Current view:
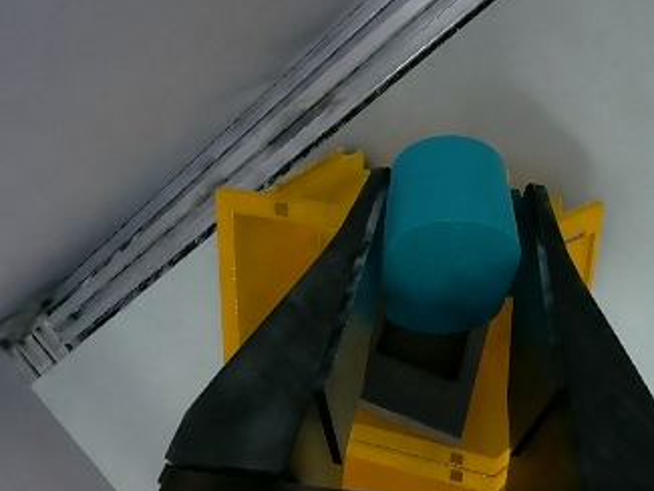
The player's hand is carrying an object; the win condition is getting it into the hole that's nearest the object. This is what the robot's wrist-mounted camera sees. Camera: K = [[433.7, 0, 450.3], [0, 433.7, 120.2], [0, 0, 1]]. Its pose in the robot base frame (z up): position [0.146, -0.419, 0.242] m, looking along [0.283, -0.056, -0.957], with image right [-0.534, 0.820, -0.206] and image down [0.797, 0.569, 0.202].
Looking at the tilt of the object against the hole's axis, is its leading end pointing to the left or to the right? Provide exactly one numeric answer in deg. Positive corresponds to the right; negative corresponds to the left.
-1
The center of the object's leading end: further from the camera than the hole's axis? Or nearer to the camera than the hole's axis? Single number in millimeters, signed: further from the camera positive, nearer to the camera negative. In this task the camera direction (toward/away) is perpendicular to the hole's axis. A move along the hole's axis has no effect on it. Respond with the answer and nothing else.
-10.3
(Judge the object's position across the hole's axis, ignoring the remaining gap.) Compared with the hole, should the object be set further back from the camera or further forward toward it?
Further back
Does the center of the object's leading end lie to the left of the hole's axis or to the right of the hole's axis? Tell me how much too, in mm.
Right, 2.7 mm
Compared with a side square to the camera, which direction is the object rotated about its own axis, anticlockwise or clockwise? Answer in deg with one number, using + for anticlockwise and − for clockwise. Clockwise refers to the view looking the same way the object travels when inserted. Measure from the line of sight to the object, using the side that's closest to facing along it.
+10
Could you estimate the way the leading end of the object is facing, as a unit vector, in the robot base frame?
[0.84, 0.31, -0.44]
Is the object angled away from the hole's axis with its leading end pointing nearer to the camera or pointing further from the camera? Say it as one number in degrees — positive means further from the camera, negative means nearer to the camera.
-4
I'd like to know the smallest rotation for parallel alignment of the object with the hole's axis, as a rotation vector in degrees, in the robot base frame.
[-2, 4, 0]
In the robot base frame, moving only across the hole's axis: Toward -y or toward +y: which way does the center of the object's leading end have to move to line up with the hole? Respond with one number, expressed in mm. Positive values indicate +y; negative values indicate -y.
-5.9
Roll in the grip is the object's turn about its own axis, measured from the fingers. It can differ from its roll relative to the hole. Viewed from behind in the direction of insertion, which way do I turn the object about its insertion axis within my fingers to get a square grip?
Clockwise
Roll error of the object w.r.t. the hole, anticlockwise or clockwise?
Anticlockwise
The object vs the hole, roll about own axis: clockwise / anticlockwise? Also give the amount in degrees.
Anticlockwise, 19°
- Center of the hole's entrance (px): [426, 326]
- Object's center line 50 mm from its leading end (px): [451, 205]
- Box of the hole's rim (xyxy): [370, 277, 477, 382]
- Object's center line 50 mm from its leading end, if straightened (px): [448, 215]
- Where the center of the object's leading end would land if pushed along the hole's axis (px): [428, 349]
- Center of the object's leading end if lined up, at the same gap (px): [433, 263]
